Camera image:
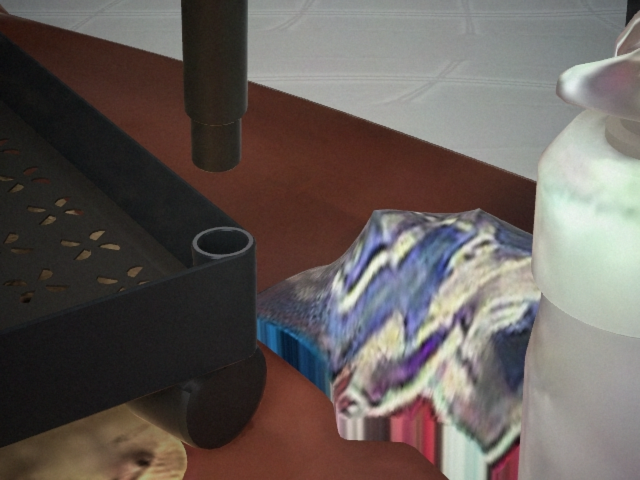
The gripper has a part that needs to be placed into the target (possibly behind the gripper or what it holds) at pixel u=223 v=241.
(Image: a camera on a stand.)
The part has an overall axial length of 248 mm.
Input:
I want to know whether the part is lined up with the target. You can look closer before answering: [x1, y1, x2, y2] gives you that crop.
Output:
[60, 0, 420, 360]
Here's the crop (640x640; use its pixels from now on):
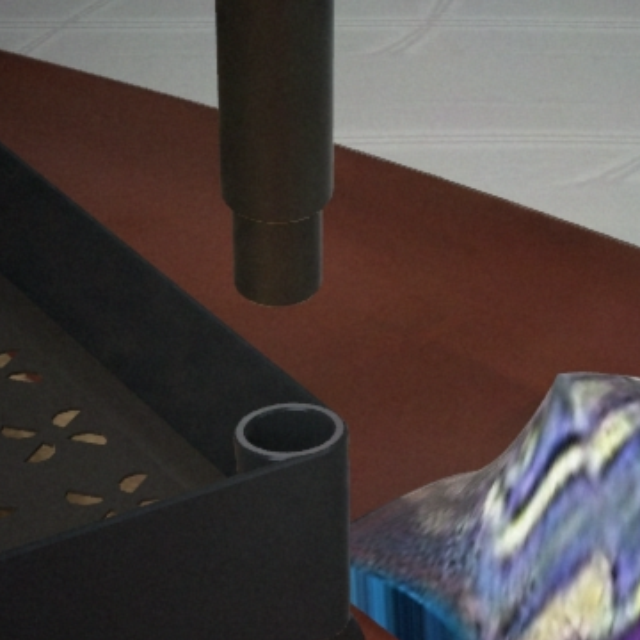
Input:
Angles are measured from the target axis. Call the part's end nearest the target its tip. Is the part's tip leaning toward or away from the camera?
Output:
It's leaning away from the camera.
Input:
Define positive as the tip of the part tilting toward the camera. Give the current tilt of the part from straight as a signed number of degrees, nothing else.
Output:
-11
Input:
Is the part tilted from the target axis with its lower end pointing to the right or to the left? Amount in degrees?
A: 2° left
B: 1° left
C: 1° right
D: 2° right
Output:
A
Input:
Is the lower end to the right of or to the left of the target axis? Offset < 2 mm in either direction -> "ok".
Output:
ok
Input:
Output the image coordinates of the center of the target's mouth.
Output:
(289, 429)
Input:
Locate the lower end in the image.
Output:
(277, 282)
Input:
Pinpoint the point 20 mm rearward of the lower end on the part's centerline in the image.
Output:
(276, 175)
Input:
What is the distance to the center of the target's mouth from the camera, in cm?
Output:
41.1 cm
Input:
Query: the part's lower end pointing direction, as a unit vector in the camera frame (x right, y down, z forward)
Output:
[-0.04, 0.76, 0.65]
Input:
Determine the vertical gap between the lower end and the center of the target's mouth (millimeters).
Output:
26.2
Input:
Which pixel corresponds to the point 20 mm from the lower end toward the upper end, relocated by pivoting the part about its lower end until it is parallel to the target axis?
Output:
(270, 162)
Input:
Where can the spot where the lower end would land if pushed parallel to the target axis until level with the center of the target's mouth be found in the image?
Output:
(287, 430)
